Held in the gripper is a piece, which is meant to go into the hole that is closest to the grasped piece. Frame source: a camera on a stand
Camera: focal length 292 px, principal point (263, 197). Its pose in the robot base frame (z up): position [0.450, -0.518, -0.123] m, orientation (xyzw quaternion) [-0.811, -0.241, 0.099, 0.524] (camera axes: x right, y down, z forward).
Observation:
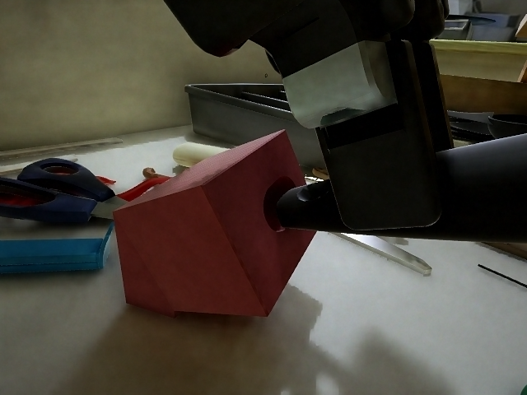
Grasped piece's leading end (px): (287, 207)
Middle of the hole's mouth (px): (282, 202)
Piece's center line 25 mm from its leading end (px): (356, 201)
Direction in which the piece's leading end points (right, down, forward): [-0.77, 0.09, 0.64]
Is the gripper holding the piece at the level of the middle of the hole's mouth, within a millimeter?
Yes
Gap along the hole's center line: 0.5 mm
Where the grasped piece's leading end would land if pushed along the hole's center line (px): (286, 207)
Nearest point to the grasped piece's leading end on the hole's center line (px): (284, 202)
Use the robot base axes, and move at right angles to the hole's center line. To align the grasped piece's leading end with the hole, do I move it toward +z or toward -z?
+z
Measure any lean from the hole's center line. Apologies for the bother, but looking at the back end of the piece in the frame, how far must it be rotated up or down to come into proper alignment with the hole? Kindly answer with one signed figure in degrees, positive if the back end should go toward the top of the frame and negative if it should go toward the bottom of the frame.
+5°
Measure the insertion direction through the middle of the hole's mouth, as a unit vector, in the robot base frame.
[-0.88, 0.00, -0.48]
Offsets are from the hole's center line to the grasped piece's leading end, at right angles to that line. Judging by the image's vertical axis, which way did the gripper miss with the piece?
Down
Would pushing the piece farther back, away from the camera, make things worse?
Yes
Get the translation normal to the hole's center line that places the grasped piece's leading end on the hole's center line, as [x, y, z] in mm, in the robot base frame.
[-1.1, -1.3, 2.0]
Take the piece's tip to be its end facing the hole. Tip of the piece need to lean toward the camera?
Yes
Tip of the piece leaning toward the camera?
No
